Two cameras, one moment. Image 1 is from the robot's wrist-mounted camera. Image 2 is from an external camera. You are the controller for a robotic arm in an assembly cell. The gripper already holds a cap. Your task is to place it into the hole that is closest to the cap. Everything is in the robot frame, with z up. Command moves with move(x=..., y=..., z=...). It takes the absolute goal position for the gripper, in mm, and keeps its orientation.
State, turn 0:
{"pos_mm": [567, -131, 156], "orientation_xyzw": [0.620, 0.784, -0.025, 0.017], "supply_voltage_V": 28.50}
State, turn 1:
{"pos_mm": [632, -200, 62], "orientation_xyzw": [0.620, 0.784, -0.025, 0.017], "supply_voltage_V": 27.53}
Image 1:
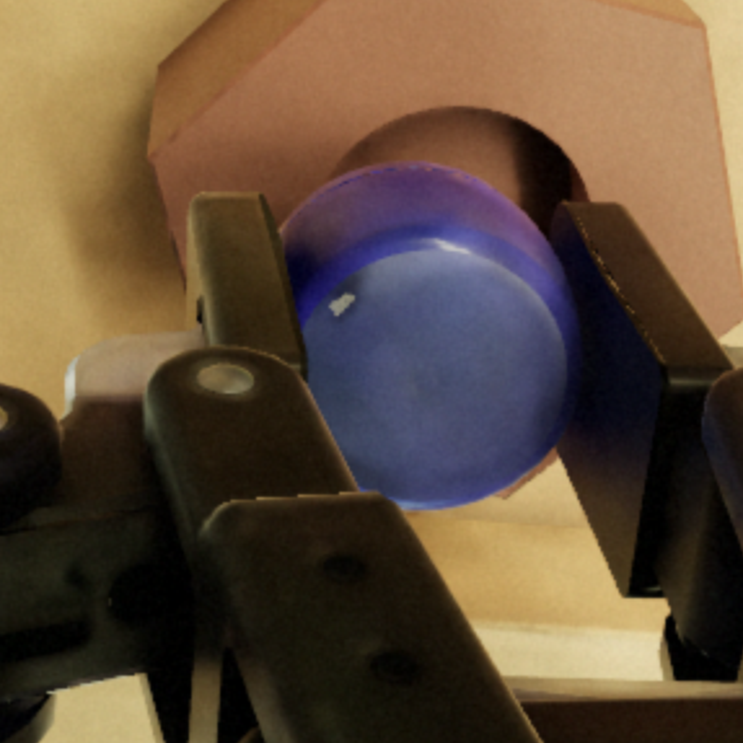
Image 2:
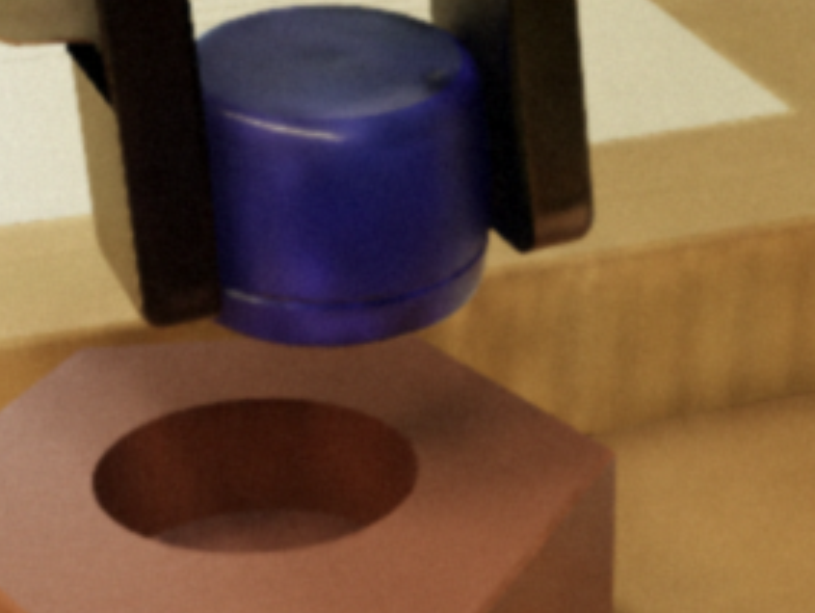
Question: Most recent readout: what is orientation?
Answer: [0.620, 0.784, -0.025, 0.017]
